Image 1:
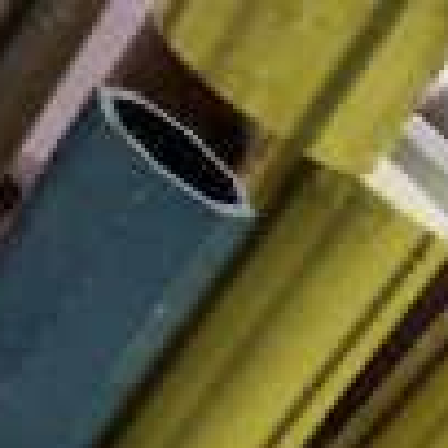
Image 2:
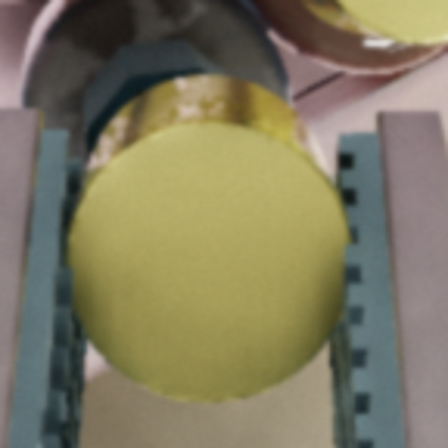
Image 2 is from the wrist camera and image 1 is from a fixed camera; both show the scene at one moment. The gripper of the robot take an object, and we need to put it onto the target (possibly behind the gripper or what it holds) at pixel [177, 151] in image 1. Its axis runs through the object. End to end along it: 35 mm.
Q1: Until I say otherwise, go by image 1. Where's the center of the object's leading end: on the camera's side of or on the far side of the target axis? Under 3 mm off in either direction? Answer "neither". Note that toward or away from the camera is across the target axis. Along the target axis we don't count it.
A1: neither

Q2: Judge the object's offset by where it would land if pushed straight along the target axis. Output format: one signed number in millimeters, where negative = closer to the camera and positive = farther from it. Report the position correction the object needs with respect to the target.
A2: 1.6

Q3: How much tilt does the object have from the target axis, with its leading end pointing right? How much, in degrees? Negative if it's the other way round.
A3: +3.2
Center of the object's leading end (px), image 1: (264, 93)
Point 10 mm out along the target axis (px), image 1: (251, 45)
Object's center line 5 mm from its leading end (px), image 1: (300, 36)
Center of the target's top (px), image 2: (174, 156)
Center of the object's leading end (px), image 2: (207, 195)
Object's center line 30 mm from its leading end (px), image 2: (209, 251)
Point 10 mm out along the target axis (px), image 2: (179, 172)
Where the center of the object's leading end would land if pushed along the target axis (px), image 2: (201, 182)
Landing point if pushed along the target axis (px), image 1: (202, 179)
